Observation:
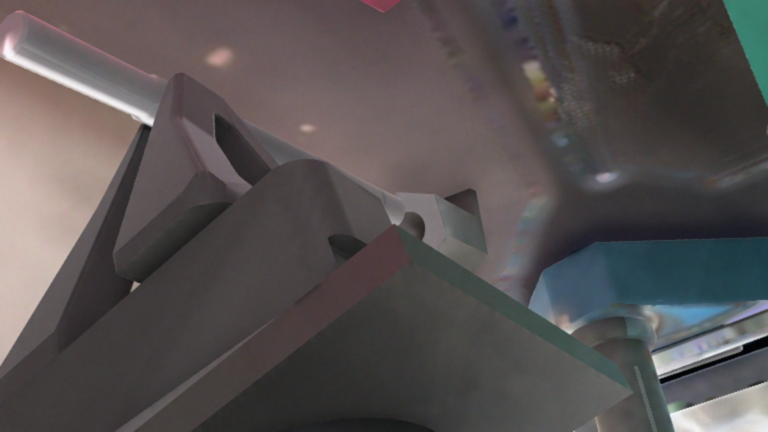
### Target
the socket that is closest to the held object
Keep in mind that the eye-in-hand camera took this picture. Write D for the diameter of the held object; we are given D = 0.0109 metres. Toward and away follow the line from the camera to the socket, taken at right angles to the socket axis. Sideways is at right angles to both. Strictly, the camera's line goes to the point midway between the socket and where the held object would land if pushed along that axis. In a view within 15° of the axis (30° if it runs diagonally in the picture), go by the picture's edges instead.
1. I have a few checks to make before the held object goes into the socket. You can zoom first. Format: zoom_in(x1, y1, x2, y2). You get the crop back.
zoom_in(360, 170, 500, 310)
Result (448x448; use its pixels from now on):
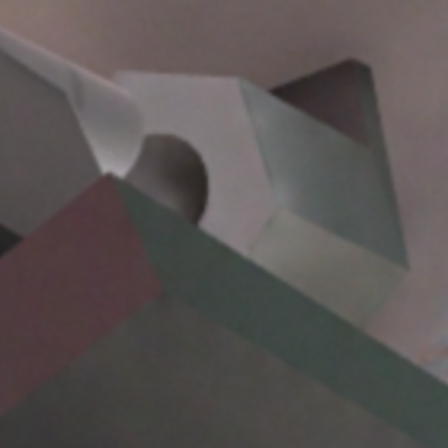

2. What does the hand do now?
Shift the held object 3 mm toward the bottom of the picture and 8 mm further from the camera. Then slide it straight in.
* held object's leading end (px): [100, 139]
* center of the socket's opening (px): [152, 196]
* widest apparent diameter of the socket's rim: 130 px
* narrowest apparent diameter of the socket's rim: 107 px
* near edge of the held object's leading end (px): [142, 157]
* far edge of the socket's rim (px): [103, 173]
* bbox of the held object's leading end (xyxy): [54, 87, 147, 191]
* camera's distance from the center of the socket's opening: 29.5 cm
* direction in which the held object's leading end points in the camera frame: [0.53, 0.24, 0.81]
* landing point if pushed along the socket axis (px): [217, 193]
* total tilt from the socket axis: 1°
